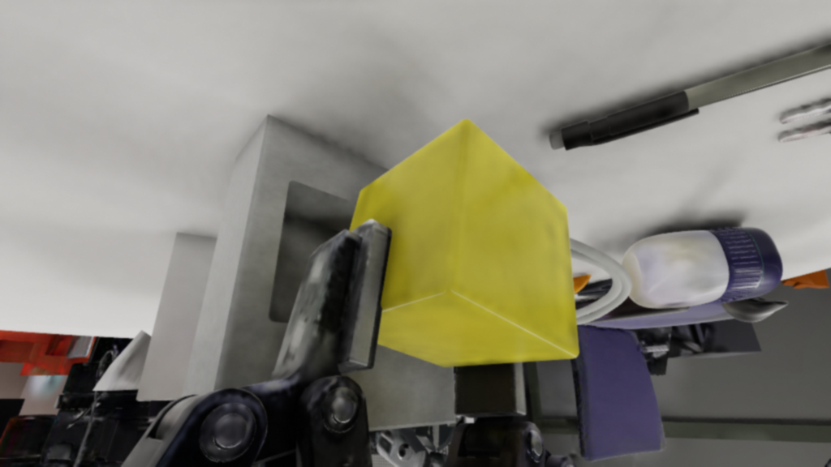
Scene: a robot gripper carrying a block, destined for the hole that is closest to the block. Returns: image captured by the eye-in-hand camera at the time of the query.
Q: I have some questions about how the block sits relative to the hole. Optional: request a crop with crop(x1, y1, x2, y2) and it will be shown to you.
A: crop(160, 97, 530, 467)
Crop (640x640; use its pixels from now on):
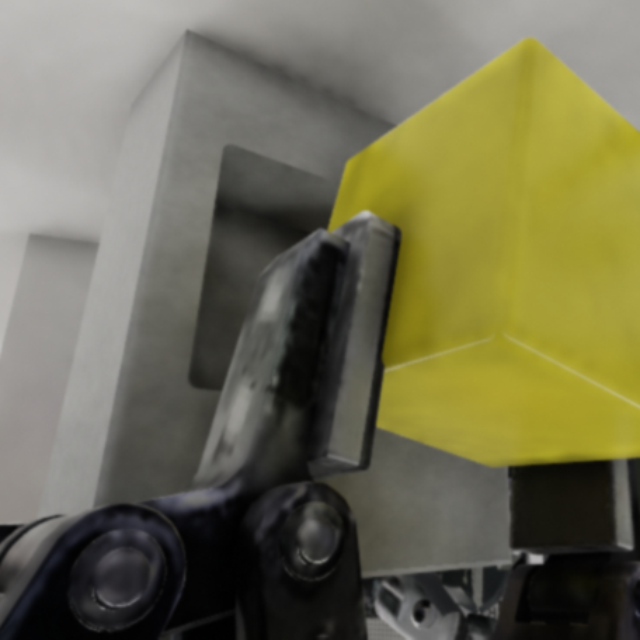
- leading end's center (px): (418, 314)
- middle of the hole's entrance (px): (322, 282)
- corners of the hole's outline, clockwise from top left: (224, 141), (415, 211), (412, 412), (186, 387)
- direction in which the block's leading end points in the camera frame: [-0.66, 0.30, 0.69]
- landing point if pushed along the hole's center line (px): (364, 332)
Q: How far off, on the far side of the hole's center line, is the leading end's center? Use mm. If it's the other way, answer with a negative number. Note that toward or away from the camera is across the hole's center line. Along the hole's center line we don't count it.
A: 5.9
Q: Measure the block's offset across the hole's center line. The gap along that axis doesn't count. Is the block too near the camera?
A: No
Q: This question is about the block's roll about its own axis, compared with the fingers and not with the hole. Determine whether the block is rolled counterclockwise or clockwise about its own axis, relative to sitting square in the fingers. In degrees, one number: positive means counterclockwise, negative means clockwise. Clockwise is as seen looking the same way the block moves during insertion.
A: -1
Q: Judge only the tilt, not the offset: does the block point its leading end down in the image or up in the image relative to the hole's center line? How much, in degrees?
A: 0°
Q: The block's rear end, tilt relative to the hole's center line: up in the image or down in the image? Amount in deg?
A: 0°
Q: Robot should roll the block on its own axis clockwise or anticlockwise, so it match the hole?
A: anticlockwise
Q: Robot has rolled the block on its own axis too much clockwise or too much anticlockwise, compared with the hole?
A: clockwise
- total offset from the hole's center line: 14.7 mm
